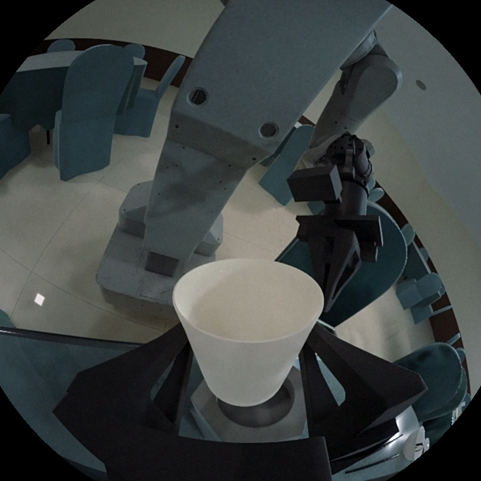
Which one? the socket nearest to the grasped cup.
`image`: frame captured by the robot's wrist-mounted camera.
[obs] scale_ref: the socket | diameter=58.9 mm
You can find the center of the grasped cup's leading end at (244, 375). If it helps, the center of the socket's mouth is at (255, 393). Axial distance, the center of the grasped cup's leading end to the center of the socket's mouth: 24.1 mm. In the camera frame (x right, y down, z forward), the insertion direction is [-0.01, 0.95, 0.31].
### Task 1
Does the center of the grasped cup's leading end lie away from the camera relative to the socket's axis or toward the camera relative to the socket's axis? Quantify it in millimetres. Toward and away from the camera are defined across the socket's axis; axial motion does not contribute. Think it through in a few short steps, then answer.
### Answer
Leading end at (244, 375), socket at (255, 393)
Gap along the axis ≈ 24.1 mm
Pushed straight in, it lands at (243, 391)
Its miss has a component of 1.1 px away from the camera
Scale that way ≈ 1.08 px/mm
Offset = 1.1 / 1.08 = 1.0 mm
So: away, 1.0 mm

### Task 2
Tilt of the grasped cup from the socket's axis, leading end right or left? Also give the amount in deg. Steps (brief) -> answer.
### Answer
Leading end at (244, 375)
50 mm back along its center line: (247, 323)
If it were straight, that would be at (246, 323)
The difference has a component of 0.5 px right
At about 1.98 px/mm, that's 0.5 / 1.98 = 0.3 mm
Its back end leans asin(0.3 / 50) = 0° that way
So: 0°

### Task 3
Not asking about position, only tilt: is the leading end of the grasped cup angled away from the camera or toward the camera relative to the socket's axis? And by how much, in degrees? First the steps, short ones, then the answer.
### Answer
Leading end at (244, 375)
50 mm back along its center line: (247, 323)
If it were straight, that would be at (246, 323)
The difference has a component of 0.4 px away from the camera
At about 1.3 px/mm, that's 0.4 / 1.3 = 0.3 mm
Its back end leans asin(0.3 / 50) = 0° that way
So: 0°
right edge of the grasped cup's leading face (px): (281, 377)
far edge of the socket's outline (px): (257, 364)
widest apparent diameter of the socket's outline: 79 px
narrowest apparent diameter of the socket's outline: 63 px
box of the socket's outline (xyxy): [216, 364, 294, 427]
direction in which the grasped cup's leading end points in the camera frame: [-0.02, 0.95, 0.30]
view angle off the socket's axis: 27°
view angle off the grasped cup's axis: 33°
